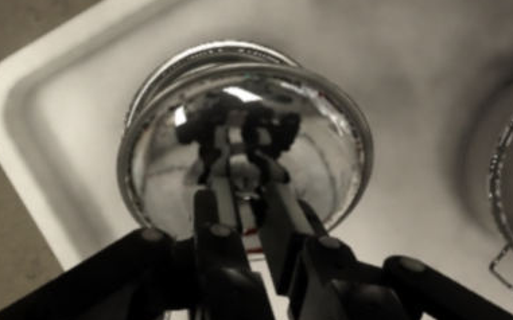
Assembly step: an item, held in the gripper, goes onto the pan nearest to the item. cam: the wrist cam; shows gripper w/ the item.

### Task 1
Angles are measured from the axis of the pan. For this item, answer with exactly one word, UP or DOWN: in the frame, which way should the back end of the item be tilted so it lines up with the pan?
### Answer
UP
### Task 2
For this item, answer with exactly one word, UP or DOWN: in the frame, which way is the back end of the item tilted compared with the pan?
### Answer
DOWN
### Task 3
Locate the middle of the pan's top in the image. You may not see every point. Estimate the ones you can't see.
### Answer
[225, 149]
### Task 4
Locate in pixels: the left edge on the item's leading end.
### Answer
[117, 174]
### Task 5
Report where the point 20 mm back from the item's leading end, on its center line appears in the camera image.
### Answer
[245, 209]
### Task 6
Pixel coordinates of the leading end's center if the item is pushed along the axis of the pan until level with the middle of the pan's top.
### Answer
[232, 156]
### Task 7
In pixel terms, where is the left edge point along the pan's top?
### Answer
[120, 147]
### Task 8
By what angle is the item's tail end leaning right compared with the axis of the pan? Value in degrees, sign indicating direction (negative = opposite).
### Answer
3
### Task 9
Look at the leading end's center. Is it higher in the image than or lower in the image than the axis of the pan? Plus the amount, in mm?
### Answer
lower, 3.3 mm
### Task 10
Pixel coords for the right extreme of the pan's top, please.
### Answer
[337, 152]
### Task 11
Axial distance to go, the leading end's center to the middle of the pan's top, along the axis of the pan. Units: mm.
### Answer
Can't tell exactly from nearly end-on: roughly 26 to 48 mm. A look from the side would settle it.
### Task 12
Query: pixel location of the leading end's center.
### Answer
[239, 174]
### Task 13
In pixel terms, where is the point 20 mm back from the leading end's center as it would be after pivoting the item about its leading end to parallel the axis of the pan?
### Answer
[244, 188]
